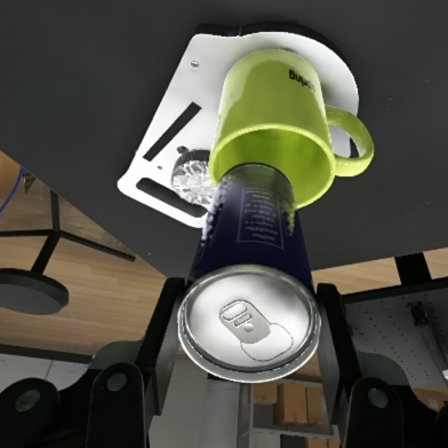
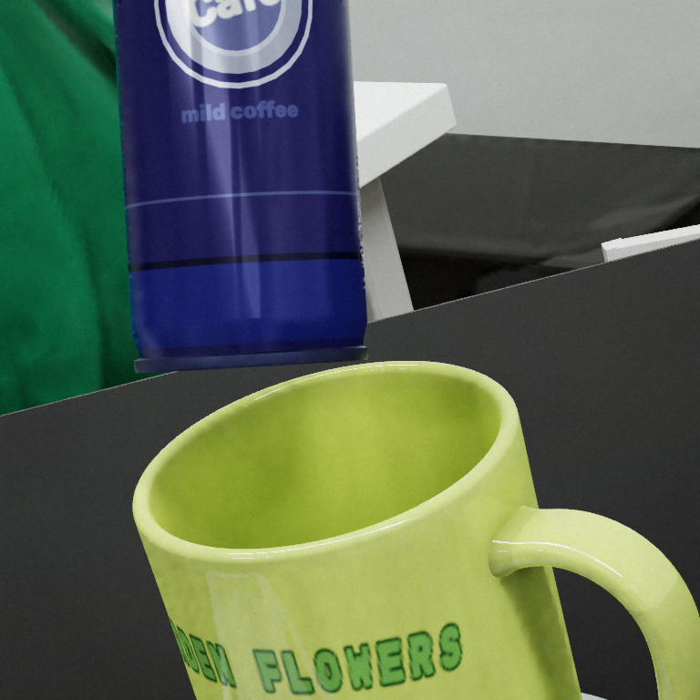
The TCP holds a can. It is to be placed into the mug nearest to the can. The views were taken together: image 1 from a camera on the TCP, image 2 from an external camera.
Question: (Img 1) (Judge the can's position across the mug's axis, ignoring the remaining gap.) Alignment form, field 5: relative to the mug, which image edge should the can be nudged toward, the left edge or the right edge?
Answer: Right edge
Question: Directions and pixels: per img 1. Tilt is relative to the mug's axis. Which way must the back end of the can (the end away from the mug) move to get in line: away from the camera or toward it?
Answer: Away from the camera
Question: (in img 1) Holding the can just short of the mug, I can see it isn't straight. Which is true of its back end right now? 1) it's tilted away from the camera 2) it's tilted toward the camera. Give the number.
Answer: 2
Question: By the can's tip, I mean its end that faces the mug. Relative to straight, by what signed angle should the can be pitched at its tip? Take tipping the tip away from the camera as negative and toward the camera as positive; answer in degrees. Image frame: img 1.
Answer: +26°
